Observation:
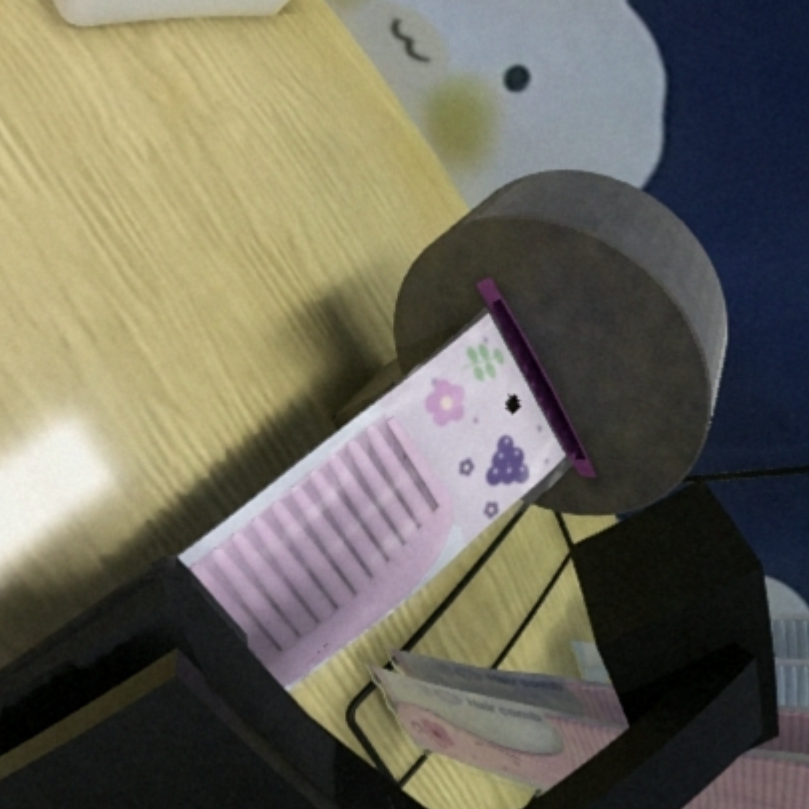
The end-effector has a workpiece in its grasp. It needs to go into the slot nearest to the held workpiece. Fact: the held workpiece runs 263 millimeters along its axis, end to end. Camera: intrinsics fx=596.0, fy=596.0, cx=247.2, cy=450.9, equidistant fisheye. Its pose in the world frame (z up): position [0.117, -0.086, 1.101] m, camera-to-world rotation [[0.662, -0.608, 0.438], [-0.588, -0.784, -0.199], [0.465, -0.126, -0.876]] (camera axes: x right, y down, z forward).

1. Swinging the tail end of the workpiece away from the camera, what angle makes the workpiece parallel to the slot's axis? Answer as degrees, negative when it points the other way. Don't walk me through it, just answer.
-17.3
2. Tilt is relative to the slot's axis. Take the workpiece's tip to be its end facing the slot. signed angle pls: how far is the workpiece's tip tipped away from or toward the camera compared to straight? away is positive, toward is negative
-17.3°
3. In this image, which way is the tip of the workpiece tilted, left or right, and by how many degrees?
Right, 11.3 degrees
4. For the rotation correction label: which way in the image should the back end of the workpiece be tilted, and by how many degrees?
Right, 11.3°
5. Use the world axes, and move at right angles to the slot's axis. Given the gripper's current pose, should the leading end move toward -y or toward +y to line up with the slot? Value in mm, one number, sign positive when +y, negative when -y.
-2
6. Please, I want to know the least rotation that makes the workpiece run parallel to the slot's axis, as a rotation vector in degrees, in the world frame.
[0, 21, 0]
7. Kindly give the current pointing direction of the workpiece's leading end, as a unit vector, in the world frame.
[0.94, 0.00, 0.35]
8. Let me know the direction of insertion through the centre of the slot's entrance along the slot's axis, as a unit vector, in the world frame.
[1.00, 0.00, 0.00]
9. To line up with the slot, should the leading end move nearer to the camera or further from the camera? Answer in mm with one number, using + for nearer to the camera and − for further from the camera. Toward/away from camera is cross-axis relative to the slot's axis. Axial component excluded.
-1
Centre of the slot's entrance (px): [540, 384]
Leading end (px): [533, 386]
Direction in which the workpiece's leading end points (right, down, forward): [0.78, -0.61, 0.10]
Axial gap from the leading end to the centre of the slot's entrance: 3 mm
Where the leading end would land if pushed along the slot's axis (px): [537, 381]
